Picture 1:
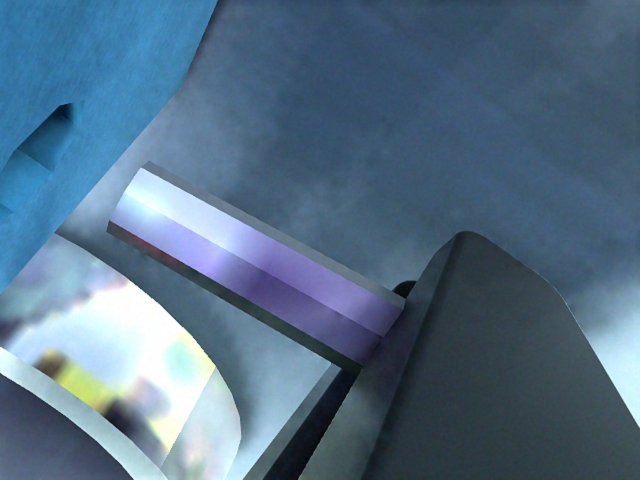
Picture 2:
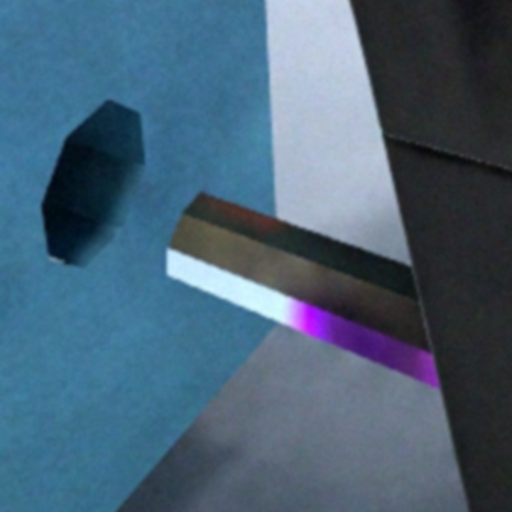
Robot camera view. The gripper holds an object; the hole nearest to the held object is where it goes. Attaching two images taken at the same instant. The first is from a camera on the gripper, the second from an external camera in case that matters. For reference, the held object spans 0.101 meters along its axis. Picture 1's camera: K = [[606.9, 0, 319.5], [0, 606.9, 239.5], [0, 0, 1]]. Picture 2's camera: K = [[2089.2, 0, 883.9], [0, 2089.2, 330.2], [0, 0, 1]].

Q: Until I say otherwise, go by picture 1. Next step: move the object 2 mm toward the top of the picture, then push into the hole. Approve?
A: No. That move goes the wrong way. Swing the object's tail end 6° toward the bottom of the picture, pivoting on its leading end. Move the object 2 mm toward the bottom of the picture. Then slide it straight in.
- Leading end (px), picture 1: (127, 195)
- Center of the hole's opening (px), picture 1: (35, 163)
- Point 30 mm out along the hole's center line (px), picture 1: (371, 392)
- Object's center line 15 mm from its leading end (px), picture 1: (304, 294)
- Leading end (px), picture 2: (190, 235)
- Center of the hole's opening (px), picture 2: (95, 184)
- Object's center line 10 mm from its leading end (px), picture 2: (338, 292)
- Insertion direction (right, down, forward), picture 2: [-0.94, -0.32, 0.13]
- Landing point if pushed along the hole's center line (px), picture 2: (101, 204)
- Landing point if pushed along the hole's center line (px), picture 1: (52, 143)
